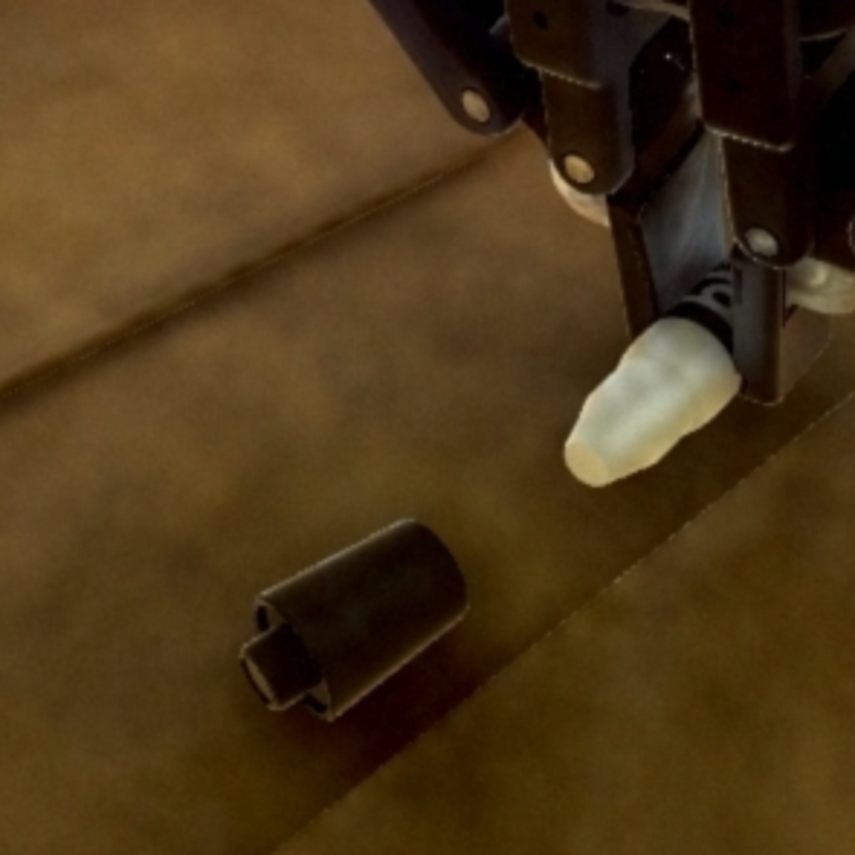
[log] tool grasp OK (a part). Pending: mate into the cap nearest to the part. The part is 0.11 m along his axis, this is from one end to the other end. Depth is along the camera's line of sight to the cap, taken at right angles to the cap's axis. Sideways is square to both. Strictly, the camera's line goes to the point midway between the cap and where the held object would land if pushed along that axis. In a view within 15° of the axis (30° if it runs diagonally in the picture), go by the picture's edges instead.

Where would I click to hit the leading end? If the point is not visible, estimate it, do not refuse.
(585, 464)
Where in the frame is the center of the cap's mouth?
(431, 568)
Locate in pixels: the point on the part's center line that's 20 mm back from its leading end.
(660, 392)
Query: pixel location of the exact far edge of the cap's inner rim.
(414, 579)
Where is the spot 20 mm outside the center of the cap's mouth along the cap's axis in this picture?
(541, 497)
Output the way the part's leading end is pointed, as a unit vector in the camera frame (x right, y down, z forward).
[-0.62, 0.55, -0.56]
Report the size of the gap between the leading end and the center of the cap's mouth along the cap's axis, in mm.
31
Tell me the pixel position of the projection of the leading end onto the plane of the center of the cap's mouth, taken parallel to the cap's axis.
(422, 569)
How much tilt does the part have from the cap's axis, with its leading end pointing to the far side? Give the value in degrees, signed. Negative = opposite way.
-5
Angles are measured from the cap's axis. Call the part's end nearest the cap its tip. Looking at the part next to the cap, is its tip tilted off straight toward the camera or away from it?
Its tip is tilted off toward the camera.
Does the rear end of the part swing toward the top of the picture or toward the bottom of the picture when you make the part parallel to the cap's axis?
down
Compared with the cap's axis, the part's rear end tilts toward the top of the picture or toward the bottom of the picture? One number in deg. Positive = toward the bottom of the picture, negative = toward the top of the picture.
-9
